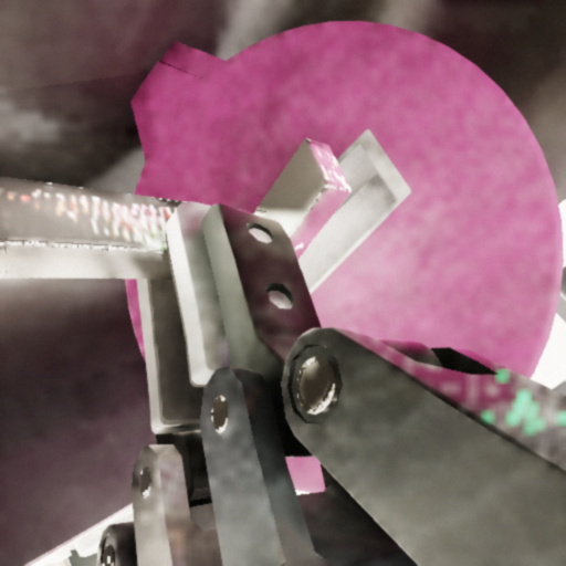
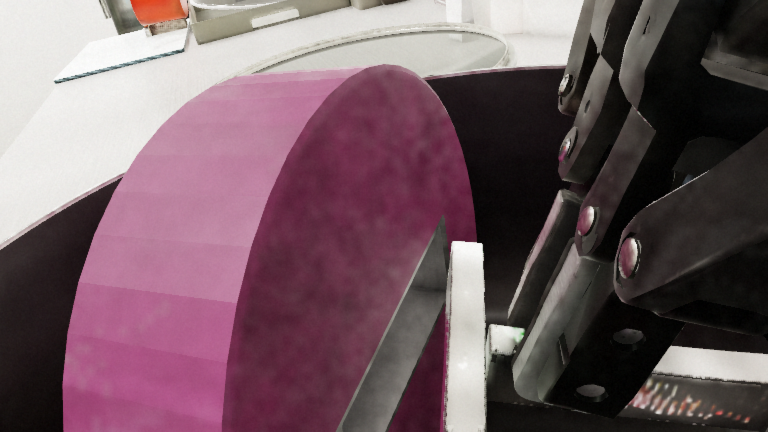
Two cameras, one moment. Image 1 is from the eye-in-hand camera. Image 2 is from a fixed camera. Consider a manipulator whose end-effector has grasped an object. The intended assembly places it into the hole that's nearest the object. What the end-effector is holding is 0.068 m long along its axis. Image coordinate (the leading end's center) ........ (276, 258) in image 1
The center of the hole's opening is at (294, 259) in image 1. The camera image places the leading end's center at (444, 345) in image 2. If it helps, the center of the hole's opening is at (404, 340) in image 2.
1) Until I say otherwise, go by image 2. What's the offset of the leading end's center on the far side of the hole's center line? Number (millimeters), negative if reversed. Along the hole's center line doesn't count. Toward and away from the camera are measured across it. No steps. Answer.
0.3

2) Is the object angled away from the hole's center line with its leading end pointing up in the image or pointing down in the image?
Down

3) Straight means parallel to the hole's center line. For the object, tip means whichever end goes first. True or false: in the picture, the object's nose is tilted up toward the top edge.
False

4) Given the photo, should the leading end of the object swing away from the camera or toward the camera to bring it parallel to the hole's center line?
Away

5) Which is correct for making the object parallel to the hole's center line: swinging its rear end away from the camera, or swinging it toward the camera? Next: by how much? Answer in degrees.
Toward, 21°
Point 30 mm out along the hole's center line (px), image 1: (231, 253)
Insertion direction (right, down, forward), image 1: [0.45, 0.00, 0.89]
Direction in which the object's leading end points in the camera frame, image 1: [0.74, 0.00, 0.67]
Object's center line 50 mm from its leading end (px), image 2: (676, 369)
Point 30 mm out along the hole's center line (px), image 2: (537, 359)
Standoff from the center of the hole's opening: 9.5 mm
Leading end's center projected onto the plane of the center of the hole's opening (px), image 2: (404, 339)
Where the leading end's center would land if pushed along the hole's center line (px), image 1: (293, 260)
